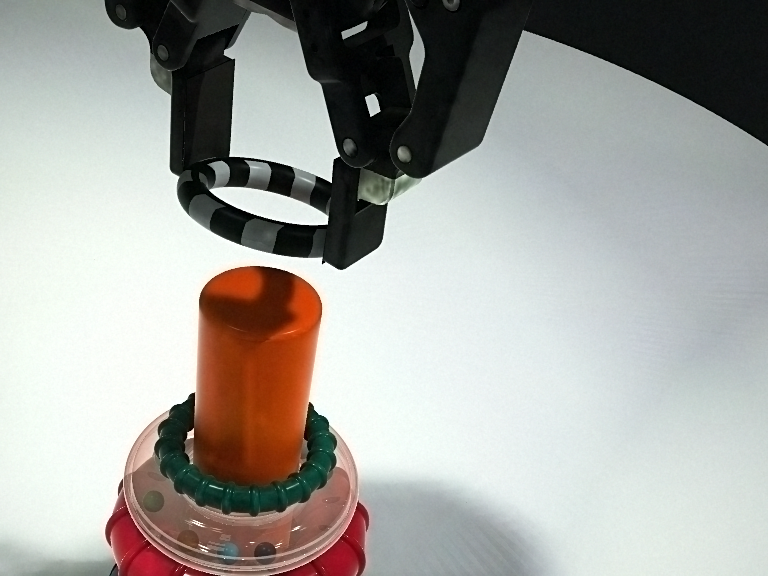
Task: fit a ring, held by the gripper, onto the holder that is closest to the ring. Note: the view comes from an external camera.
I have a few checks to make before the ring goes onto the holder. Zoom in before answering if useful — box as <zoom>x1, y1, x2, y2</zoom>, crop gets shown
<zoom>100, 110, 400, 410</zoom>
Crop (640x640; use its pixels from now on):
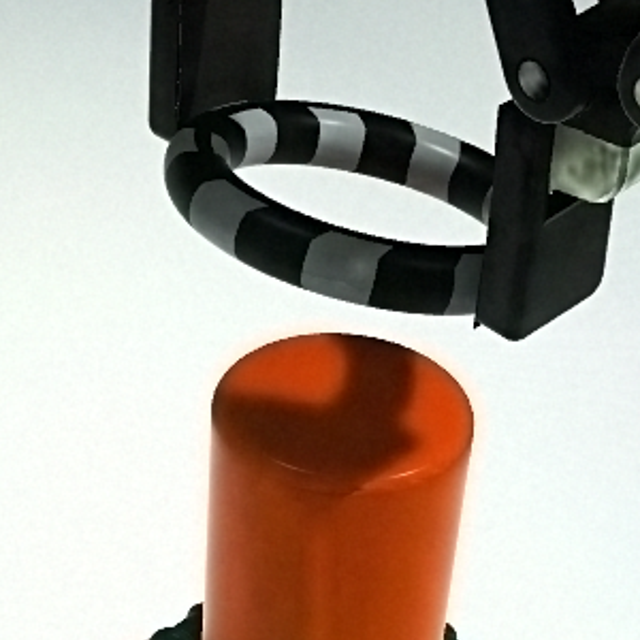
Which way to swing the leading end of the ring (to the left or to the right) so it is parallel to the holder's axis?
Right
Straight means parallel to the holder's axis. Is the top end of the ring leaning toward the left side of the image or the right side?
Right side
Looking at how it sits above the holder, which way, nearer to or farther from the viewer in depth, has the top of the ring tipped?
Away from the viewer
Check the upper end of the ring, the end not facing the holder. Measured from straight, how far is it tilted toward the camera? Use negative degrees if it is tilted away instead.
-10°
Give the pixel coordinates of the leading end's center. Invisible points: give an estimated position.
[358, 234]
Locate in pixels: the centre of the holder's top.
[344, 398]
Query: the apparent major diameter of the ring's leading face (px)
389
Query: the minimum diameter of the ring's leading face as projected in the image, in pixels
145
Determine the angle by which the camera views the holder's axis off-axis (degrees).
54
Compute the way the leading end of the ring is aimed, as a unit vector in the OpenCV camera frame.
[-0.27, 0.88, 0.40]
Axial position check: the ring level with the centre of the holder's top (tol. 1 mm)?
No
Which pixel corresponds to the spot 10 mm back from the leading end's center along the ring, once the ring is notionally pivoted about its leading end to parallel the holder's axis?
[364, 176]
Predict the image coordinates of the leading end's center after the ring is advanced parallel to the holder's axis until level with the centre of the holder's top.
[343, 395]
